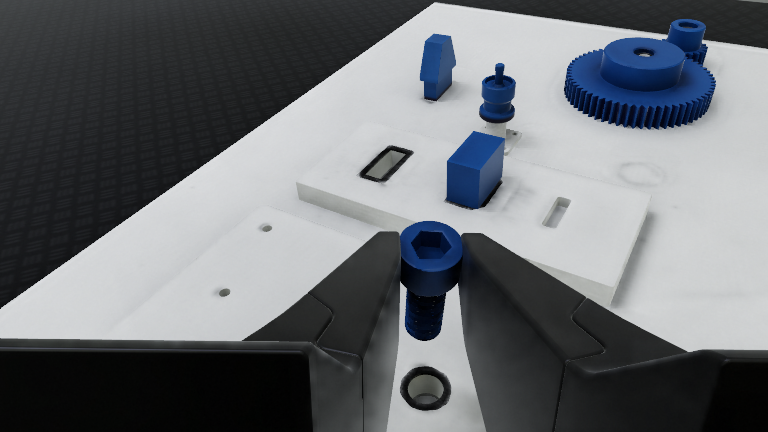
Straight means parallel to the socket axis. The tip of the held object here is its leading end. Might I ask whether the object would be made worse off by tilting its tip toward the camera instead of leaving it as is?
No
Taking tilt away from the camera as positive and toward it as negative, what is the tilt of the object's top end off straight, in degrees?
-8°
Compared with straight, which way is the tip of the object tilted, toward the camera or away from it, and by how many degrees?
Away from the camera, 8°
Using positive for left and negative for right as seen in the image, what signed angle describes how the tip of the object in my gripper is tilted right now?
4°
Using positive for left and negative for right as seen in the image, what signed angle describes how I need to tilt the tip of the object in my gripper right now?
-4°
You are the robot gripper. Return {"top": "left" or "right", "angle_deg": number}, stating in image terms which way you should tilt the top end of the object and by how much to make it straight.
{"top": "left", "angle_deg": 4}
